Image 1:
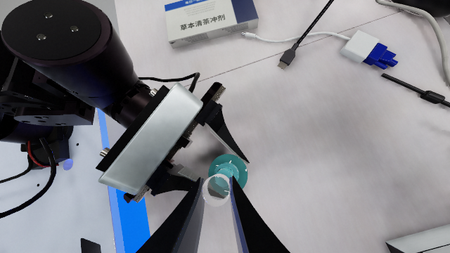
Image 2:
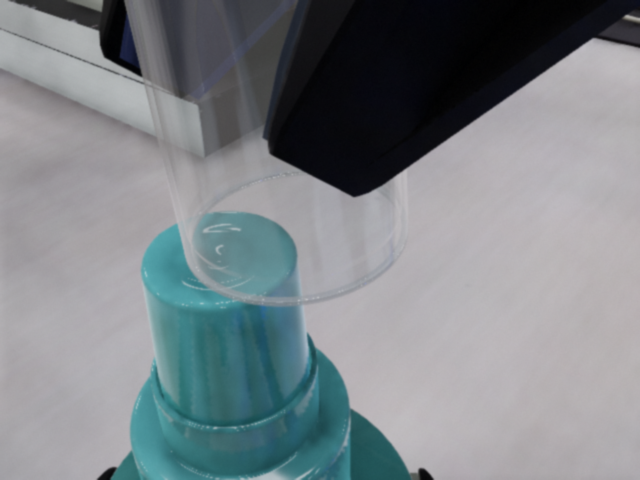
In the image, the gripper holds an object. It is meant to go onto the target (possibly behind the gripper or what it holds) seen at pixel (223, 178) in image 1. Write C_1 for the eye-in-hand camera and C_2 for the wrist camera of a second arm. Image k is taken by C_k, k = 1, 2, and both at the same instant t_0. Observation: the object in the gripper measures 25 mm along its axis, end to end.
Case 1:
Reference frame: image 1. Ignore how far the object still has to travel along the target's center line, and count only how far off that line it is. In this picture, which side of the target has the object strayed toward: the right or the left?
It has strayed toward the left.
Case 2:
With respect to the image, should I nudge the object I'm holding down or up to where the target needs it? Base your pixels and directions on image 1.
up
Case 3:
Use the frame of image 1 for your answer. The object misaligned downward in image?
Yes
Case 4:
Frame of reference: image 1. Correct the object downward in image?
No
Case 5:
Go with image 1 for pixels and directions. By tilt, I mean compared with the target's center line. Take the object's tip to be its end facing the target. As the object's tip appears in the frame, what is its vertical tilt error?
Tip tilted down
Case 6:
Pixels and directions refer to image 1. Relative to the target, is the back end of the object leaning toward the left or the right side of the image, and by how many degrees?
Toward the right side, 3 degrees
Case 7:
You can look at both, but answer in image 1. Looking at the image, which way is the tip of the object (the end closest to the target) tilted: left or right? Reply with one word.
left
